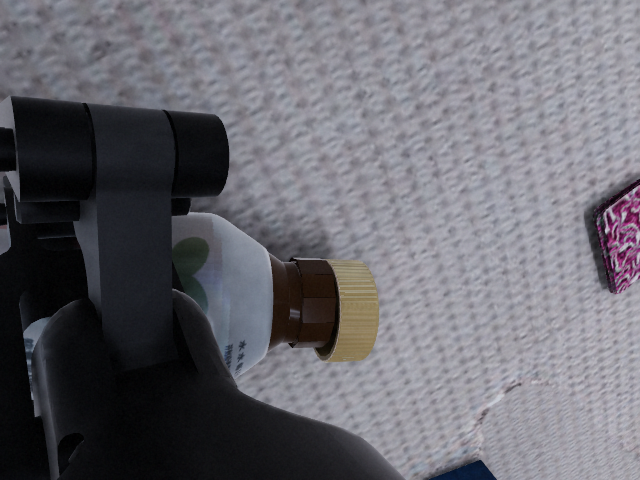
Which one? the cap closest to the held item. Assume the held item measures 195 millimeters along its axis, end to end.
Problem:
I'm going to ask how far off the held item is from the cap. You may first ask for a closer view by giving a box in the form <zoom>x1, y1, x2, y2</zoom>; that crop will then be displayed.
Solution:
<zoom>140, 210, 340, 410</zoom>
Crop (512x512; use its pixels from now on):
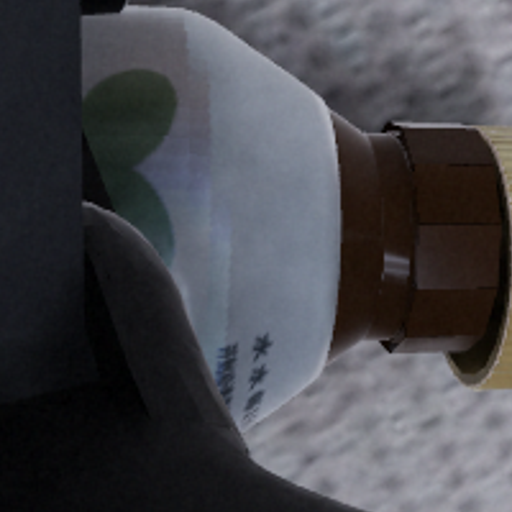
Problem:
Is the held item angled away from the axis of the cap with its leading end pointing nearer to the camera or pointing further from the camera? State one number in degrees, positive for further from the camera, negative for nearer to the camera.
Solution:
-1
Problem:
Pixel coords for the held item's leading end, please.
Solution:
(463, 235)
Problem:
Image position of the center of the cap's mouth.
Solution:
(466, 255)
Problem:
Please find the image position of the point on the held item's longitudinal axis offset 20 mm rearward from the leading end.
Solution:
(327, 235)
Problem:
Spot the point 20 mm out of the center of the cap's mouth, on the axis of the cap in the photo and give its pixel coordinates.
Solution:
(332, 255)
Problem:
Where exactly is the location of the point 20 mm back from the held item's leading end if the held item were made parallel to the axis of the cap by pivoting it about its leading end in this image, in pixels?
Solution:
(327, 235)
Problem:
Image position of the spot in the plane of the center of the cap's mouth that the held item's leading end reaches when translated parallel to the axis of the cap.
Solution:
(470, 235)
